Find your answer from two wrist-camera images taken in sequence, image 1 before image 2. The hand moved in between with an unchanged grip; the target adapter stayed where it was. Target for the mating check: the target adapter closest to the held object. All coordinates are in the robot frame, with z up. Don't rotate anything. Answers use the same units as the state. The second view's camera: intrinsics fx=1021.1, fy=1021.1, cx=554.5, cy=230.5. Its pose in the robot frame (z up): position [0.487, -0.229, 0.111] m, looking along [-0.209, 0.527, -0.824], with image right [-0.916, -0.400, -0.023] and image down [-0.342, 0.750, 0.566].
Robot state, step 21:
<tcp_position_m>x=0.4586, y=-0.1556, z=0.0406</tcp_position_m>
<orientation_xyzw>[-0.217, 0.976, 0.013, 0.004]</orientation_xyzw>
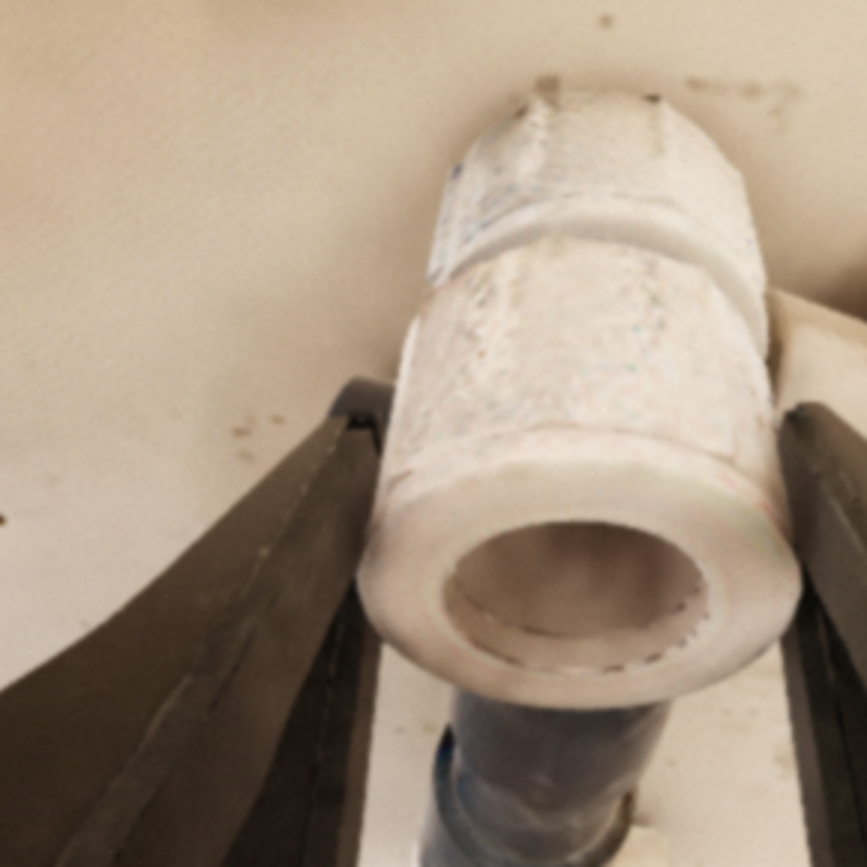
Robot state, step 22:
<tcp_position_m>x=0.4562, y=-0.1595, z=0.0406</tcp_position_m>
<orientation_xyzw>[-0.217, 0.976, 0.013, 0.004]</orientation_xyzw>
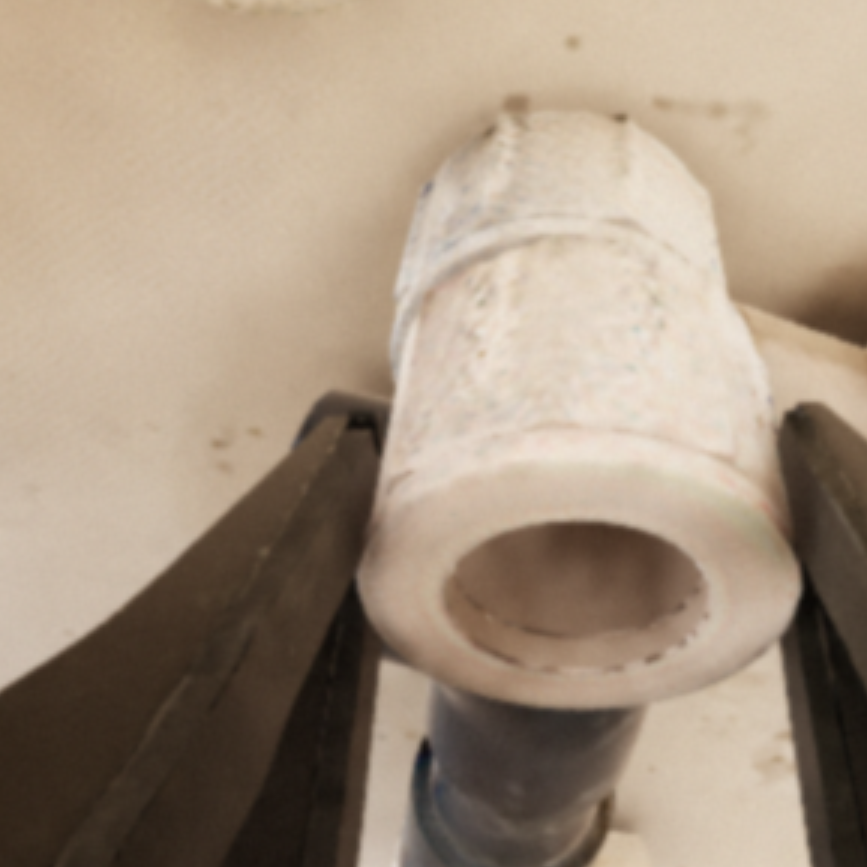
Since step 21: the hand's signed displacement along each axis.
x=-0.0024, y=-0.0039, z=0.0000
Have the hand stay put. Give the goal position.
x=0.4562, y=-0.1595, z=0.0406
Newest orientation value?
[-0.217, 0.976, 0.013, 0.004]
